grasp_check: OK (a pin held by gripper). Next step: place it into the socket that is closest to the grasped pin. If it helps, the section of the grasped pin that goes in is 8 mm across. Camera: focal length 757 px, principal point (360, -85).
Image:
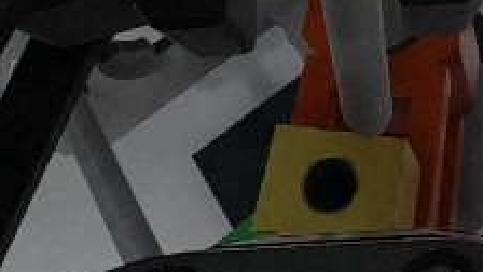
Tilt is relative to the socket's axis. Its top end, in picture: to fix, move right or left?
left
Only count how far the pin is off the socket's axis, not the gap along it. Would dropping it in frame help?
Yes
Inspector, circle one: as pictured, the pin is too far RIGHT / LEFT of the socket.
Right
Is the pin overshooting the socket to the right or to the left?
right
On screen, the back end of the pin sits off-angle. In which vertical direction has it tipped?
Up
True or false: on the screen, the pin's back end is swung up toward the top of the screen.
True
